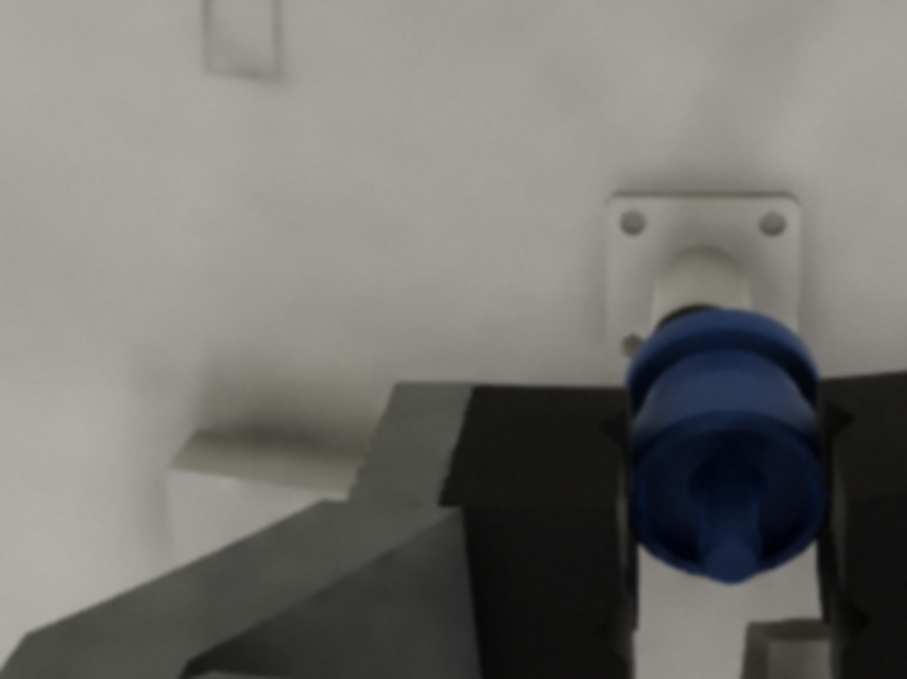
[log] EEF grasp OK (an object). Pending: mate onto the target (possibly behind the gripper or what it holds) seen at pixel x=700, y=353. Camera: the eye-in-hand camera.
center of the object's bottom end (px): [722, 392]
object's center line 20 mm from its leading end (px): [730, 543]
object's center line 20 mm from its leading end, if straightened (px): [724, 531]
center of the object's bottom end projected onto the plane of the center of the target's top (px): [721, 338]

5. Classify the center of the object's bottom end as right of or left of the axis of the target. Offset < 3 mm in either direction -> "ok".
ok

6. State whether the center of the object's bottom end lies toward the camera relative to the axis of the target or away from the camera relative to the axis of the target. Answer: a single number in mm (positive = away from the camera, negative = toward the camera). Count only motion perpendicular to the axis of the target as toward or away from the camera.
-1.4

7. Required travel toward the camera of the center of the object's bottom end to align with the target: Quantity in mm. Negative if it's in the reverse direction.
-1.4

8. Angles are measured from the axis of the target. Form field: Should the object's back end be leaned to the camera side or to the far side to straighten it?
The back end should be leaned 3° to the camera side.

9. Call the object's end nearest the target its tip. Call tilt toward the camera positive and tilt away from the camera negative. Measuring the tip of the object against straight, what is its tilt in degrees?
+3°
